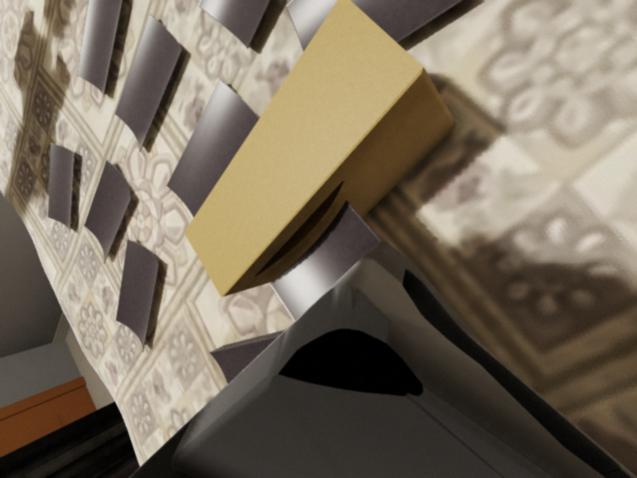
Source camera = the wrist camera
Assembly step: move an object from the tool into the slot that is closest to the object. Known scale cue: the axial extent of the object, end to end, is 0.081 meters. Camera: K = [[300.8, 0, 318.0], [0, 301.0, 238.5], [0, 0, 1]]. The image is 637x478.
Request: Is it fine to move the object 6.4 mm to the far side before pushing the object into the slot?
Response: No. That move goes the wrong way. Shift the object 6.4 mm to the near side. Then guide it straight in.
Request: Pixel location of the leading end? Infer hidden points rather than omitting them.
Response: (308, 245)
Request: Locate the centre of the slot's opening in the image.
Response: (301, 233)
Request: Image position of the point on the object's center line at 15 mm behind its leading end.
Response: (331, 276)
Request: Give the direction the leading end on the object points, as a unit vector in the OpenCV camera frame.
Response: [-0.58, -0.75, 0.32]
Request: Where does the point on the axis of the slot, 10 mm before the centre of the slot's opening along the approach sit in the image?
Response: (317, 254)
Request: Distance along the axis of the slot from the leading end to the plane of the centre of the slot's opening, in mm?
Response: 3.4 mm
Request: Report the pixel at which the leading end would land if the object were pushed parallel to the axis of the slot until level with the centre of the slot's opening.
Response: (303, 238)
